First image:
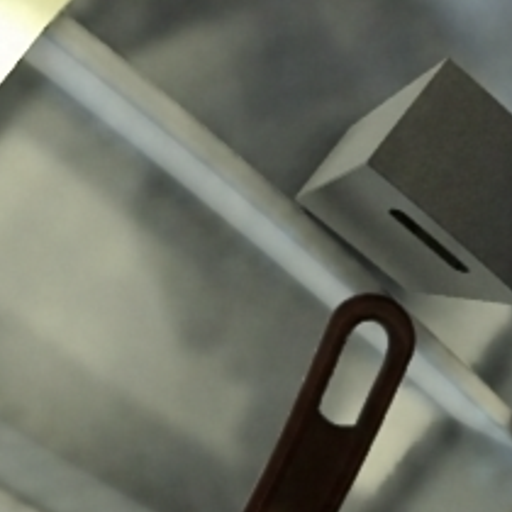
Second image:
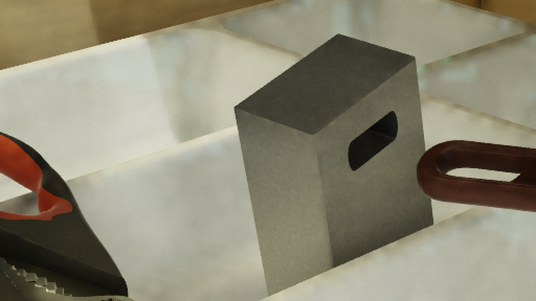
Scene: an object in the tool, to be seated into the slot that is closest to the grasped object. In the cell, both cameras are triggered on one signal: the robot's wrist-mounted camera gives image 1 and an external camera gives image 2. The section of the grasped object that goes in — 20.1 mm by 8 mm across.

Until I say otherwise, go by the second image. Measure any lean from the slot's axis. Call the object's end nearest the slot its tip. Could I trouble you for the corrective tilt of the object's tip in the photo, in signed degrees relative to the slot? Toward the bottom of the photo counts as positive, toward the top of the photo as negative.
-11°

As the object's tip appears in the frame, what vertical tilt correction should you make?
Tip tilted up

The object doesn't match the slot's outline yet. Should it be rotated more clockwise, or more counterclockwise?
It should be rotated more clockwise.

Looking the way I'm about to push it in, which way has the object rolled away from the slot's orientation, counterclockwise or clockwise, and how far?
Counterclockwise, 5°.

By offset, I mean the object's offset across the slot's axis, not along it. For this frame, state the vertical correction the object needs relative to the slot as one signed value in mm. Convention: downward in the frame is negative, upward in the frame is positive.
+2 mm

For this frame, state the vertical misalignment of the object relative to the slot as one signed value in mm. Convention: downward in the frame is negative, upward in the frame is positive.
-2 mm

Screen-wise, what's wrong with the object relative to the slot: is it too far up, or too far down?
It's too far down on the screen.

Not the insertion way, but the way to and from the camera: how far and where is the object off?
4 mm too far from the camera

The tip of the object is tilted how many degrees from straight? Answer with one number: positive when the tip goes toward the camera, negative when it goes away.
+7°
